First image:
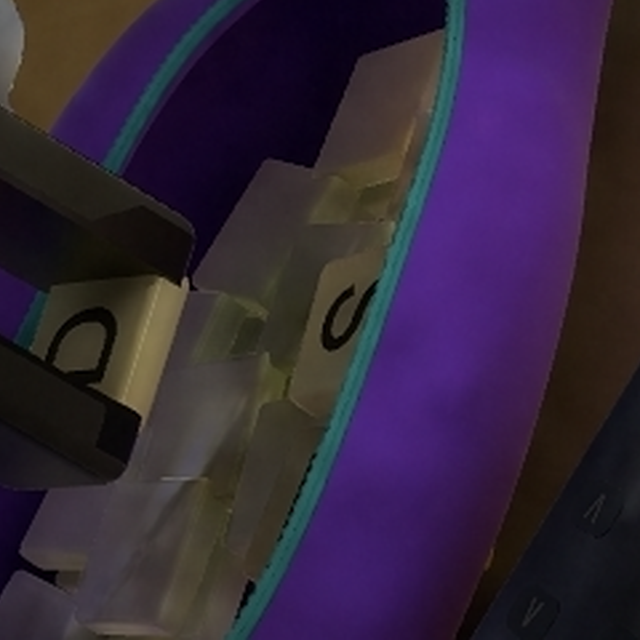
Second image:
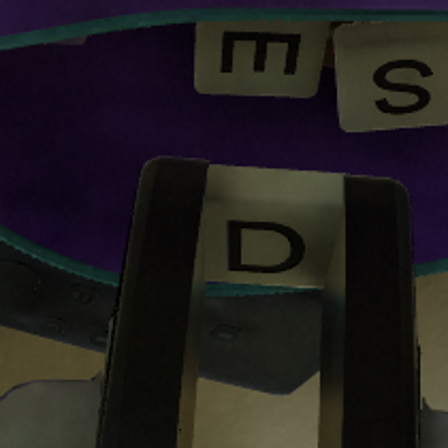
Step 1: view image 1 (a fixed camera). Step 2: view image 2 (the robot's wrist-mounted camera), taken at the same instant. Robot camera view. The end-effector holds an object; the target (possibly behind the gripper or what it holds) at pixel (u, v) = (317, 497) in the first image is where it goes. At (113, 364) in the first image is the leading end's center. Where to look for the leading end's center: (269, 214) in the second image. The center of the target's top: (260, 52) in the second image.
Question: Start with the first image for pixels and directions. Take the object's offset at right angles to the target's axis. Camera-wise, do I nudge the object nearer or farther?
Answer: nearer
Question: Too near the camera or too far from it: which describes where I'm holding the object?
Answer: Too far from it.
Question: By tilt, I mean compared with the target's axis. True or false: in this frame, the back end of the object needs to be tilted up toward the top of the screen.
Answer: True
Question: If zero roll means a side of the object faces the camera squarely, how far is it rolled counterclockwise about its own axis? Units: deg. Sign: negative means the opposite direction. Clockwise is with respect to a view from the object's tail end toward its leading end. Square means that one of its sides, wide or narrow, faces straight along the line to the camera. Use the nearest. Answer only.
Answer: 22
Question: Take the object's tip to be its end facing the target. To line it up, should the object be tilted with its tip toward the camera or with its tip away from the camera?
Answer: Tilt it 4° with its tip toward the camera.
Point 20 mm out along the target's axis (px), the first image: (189, 409)
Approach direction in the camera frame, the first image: [0.66, 0.52, 0.54]
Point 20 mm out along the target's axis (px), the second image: (265, 158)
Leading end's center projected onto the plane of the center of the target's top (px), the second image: (261, 44)
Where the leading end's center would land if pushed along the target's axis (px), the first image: (308, 497)
